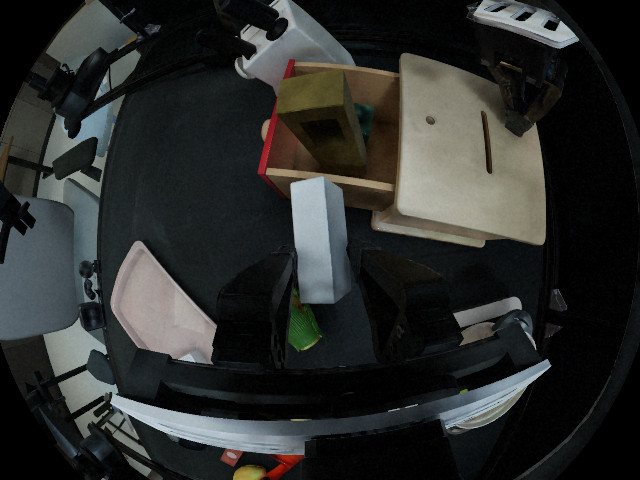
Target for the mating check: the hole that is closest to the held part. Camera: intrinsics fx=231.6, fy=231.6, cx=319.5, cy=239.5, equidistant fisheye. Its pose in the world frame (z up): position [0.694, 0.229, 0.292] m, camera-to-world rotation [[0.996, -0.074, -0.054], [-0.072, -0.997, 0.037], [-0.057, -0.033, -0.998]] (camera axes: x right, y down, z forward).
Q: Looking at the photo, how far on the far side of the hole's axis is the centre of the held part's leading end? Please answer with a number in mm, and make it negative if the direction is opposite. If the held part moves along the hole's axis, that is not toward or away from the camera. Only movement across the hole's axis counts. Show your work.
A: Leading end at (318, 185), hole at (325, 134)
Gap along the axis ≈ 37.5 mm
Pushed straight in, it lands at (320, 134)
Its miss has a component of 0.5 px to the near side
Scale that way ≈ 0.66 px/mm
Offset = 0.5 / 0.66 = 0.8 mm
Answer: -0.8
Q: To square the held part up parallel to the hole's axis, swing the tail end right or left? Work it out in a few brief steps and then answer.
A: Leading end at (318, 185)
50 mm back along its center line: (325, 264)
If it were straight, that would be at (314, 264)
The difference has a component of 10.4 px right
At about 1.61 px/mm, that's 10.4 / 1.61 = 6.5 mm
Its tail end leans asin(6.5 / 50) = 7° that way, so its leading end points left
Answer: left
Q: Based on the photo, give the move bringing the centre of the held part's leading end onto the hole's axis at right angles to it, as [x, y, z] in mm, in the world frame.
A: [3.3, -0.4, -0.9]
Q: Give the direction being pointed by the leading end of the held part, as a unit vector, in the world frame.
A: [-0.01, 1.00, 0.01]
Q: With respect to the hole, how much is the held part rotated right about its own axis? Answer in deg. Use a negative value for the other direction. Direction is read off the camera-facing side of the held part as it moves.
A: -6
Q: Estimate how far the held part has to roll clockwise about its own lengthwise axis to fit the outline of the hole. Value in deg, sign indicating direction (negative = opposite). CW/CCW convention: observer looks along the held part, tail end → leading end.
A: 6
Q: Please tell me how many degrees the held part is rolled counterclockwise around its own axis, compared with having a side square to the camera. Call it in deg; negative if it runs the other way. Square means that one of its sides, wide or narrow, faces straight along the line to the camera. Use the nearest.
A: 22
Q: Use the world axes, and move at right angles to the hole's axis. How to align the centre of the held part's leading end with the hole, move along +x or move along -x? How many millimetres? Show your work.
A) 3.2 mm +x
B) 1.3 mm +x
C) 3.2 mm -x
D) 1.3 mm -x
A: Move right ≈ 3.3 mm, along [0.99, -0.11, -0.06]
Move to the far side ≈ 0.7 mm, along [-0.06, 0.01, -1.00]
x: 3.3 × 0.99 + 0.7 × -0.06 = 3.2 mm
Answer: A
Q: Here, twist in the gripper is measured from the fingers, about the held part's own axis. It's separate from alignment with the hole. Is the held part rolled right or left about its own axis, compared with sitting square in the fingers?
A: left
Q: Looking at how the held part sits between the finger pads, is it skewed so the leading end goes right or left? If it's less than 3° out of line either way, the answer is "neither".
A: left
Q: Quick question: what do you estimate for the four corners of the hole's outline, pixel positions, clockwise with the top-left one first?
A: (298, 122), (336, 118), (348, 145), (317, 147)
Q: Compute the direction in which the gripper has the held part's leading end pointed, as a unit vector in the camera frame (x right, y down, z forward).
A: [-0.09, -1.00, 0.03]
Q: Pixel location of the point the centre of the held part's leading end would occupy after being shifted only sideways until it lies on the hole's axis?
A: (323, 186)
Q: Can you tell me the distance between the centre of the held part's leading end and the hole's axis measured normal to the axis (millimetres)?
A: 3.4
